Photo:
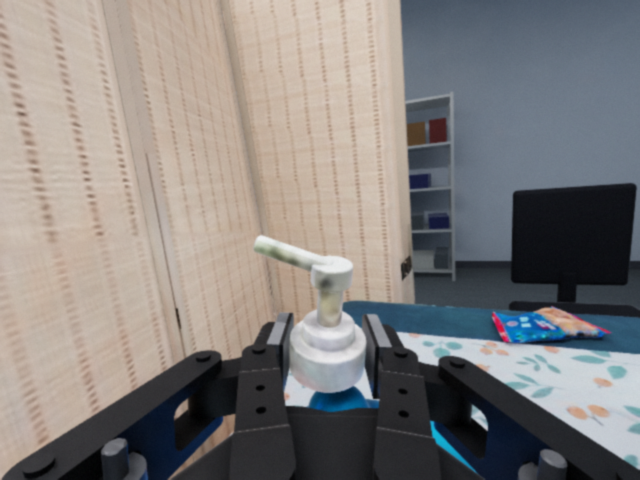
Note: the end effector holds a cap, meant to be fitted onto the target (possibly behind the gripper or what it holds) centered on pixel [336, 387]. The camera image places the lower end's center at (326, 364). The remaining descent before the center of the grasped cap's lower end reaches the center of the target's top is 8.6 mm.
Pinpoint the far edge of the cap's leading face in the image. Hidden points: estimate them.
(325, 340)
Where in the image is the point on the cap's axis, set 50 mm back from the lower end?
(332, 269)
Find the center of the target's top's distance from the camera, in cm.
16.3 cm
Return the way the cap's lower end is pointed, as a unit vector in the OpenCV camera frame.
[-0.04, 0.94, 0.32]
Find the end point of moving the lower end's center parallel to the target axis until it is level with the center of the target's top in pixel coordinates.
(327, 380)
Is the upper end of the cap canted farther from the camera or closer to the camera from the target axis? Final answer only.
Closer
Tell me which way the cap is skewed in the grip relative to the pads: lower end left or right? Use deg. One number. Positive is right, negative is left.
-2
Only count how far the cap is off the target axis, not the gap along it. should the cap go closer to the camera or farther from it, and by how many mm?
closer to the camera, 6 mm
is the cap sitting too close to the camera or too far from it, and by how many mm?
too far from the camera, 6 mm
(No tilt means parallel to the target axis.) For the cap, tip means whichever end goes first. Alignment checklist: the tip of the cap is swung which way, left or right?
left
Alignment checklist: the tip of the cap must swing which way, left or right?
right
